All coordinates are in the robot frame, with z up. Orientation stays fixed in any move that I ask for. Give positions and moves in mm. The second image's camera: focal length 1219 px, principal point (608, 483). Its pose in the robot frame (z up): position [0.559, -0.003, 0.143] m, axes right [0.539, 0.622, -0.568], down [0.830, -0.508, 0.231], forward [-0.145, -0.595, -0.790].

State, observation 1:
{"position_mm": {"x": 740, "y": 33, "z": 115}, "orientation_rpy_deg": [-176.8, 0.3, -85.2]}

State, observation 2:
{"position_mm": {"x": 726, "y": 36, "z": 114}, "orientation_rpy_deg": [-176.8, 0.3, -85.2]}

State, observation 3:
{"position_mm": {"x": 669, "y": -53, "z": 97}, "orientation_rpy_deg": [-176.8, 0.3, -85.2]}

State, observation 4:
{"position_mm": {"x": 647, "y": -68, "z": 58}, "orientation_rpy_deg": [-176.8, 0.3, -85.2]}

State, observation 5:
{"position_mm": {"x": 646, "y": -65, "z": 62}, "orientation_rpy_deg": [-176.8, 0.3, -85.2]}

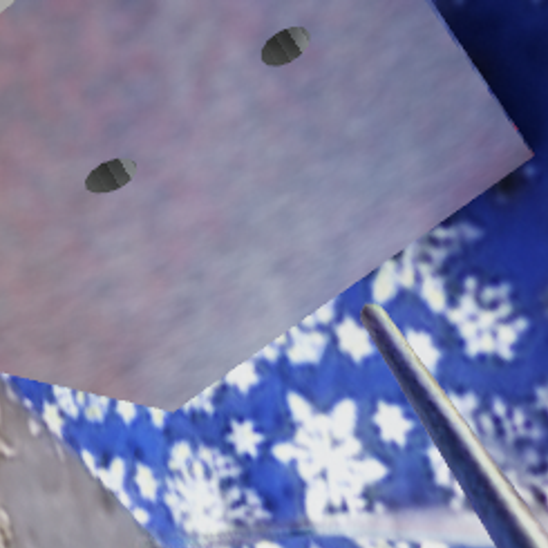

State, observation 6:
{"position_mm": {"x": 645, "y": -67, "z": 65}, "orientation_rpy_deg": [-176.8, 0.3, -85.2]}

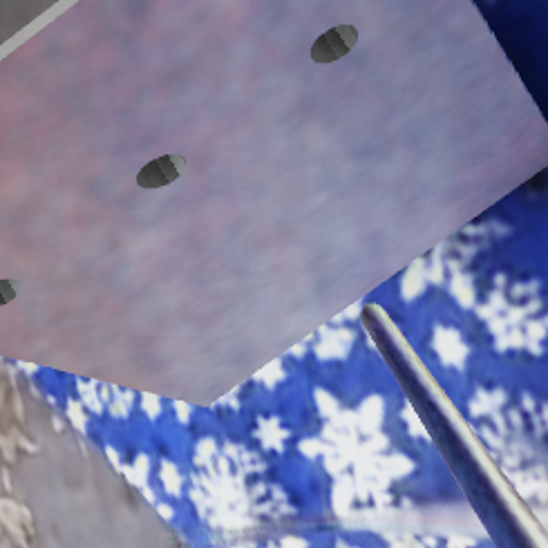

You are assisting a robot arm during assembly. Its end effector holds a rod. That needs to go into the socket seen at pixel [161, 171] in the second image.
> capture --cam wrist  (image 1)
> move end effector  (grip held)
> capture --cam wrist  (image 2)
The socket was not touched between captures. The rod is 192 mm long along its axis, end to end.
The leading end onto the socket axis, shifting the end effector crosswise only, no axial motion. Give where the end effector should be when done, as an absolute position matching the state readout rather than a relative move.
{"x": 645, "y": -74, "z": 72}

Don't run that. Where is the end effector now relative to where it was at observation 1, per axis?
{"x": -95, "y": -100, "z": -50}

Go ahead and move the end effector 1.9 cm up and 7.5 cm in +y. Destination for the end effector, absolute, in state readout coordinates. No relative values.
{"x": 645, "y": 8, "z": 84}
